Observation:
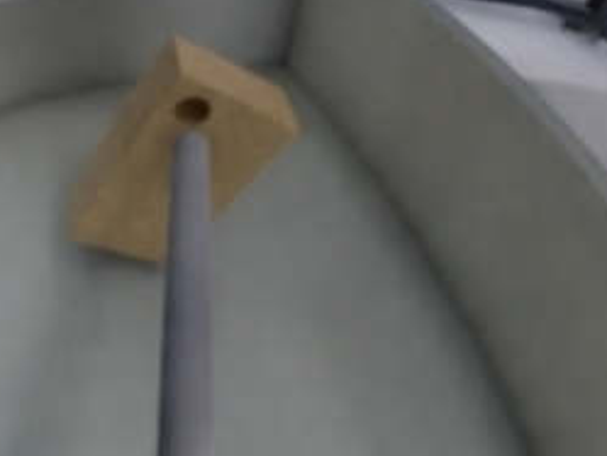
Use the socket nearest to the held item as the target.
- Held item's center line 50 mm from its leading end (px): (188, 237)
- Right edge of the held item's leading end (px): (207, 140)
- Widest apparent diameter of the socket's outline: 37 px
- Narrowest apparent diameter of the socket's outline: 28 px
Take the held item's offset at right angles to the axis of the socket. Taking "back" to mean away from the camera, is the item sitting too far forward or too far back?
too far back
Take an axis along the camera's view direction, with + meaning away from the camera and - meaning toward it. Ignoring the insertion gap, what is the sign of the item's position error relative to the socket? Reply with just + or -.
+
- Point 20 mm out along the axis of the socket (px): (200, 146)
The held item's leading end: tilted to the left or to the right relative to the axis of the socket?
Right
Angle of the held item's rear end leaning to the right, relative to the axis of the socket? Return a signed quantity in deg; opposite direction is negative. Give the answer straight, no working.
-5.9
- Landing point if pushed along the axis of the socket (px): (186, 123)
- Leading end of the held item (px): (190, 142)
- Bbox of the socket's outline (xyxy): [174, 96, 210, 125]
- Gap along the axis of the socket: 1.1 cm
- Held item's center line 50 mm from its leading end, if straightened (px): (212, 254)
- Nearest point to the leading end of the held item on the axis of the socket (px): (196, 130)
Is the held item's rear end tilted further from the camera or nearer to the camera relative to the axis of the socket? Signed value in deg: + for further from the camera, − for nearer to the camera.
-8.9
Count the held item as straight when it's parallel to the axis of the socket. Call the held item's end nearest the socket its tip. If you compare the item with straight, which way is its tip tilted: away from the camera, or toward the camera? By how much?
Away from the camera, 8.9 degrees
